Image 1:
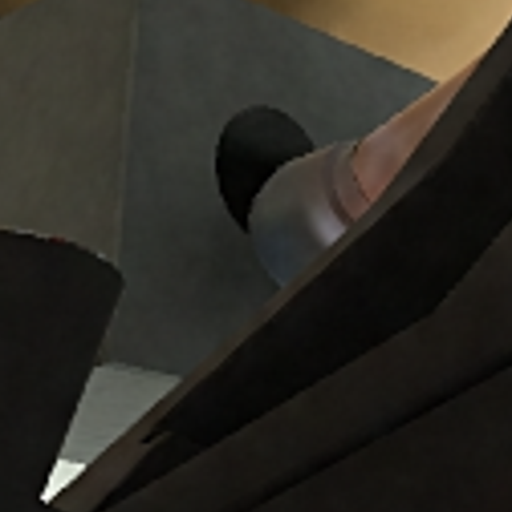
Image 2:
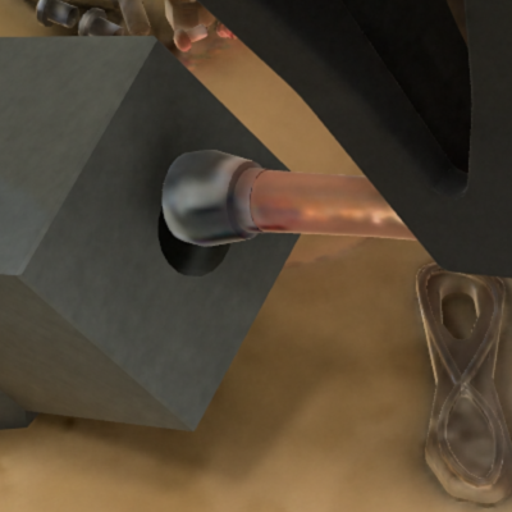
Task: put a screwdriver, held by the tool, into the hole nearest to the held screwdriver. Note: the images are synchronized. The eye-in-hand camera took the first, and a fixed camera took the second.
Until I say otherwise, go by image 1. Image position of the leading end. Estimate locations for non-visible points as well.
(294, 248)
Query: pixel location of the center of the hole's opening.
(272, 176)
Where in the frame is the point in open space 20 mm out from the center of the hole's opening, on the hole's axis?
(419, 129)
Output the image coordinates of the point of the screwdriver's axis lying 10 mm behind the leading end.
(356, 204)
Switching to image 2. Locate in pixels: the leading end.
(177, 196)
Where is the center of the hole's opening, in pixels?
(195, 227)
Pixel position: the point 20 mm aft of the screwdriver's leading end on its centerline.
(293, 202)
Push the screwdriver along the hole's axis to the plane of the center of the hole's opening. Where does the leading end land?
(161, 195)
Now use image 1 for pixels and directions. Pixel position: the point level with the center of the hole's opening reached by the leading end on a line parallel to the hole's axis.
(268, 255)
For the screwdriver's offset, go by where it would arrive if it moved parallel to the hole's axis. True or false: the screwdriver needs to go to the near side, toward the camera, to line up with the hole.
False
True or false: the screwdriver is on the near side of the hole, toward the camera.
True
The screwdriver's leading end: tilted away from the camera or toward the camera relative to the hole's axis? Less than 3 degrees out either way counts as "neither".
neither
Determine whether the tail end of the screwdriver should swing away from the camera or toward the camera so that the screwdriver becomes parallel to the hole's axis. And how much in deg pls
1 degree away
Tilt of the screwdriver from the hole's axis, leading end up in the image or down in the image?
Down
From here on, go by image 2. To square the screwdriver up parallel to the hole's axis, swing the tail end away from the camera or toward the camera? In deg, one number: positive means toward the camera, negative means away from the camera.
14
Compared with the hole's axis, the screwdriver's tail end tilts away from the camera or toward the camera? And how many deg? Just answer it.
14 degrees away
